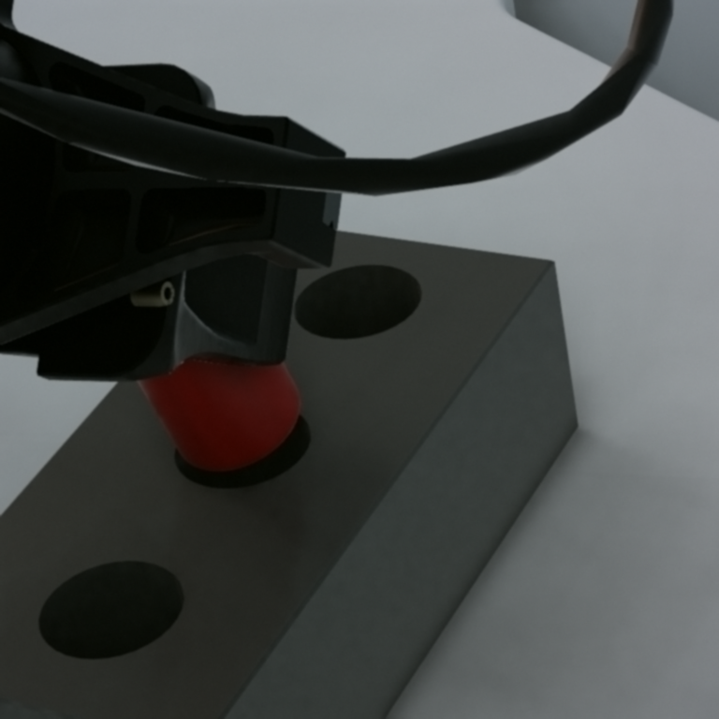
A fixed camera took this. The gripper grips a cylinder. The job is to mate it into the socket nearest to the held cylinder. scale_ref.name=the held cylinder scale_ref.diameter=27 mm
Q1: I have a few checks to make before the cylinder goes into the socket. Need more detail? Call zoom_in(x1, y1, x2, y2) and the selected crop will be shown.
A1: zoom_in(150, 330, 380, 560)
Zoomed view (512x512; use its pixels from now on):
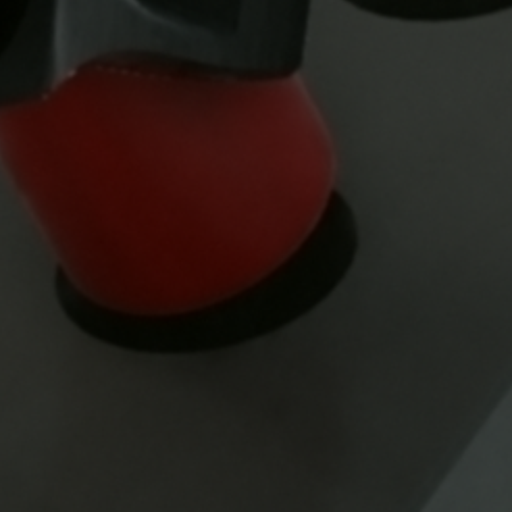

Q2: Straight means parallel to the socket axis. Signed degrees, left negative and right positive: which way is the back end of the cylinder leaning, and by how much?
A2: -12°

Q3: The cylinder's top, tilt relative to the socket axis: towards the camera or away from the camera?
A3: Towards

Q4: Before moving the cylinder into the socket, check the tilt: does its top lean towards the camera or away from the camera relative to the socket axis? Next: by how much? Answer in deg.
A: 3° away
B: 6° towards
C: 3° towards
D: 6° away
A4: B
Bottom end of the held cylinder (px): [200, 208]
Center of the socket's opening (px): [206, 256]
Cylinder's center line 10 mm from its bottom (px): [159, 135]
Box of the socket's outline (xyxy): [54, 163, 358, 353]
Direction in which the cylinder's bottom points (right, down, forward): [0.35, 0.68, 0.65]
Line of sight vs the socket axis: 54°
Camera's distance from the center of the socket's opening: 54.6 cm
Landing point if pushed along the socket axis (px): [212, 256]
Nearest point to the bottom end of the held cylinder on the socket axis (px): [195, 209]
